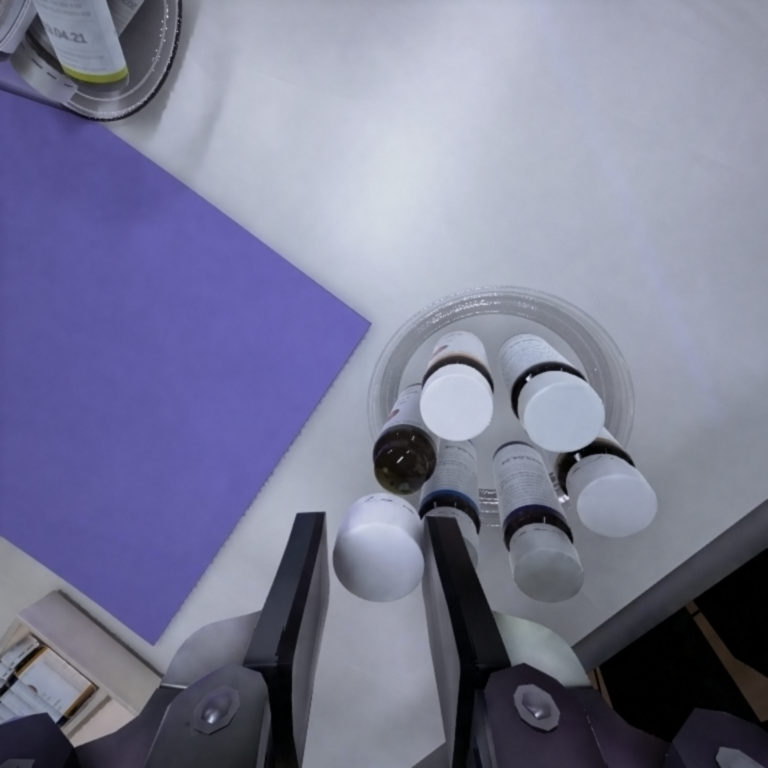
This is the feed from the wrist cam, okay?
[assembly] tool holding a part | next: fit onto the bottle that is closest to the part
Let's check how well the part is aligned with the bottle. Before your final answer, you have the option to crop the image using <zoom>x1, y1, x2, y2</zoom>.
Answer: <zoom>270, 370, 480, 580</zoom>
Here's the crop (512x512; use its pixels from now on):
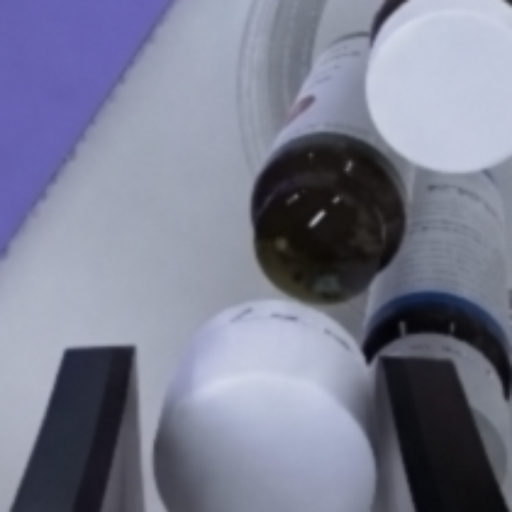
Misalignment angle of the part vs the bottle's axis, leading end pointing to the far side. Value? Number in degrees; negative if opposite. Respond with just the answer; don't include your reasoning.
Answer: 5
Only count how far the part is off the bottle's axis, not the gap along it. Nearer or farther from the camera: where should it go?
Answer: farther
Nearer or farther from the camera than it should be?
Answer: nearer
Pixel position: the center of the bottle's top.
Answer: [316, 249]
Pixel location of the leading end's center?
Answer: [274, 384]
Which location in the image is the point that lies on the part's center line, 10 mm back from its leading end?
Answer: [266, 449]
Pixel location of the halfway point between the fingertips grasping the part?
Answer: [265, 440]
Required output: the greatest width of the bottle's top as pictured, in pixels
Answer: 131
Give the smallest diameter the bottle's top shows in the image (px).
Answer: 111
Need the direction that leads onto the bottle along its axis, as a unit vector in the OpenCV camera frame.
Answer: [0.20, -0.29, 0.94]
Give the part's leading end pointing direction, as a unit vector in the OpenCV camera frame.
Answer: [0.07, -0.25, 0.97]
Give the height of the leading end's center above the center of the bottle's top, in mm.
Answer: 31
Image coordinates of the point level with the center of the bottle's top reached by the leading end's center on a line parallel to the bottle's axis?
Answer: [320, 238]
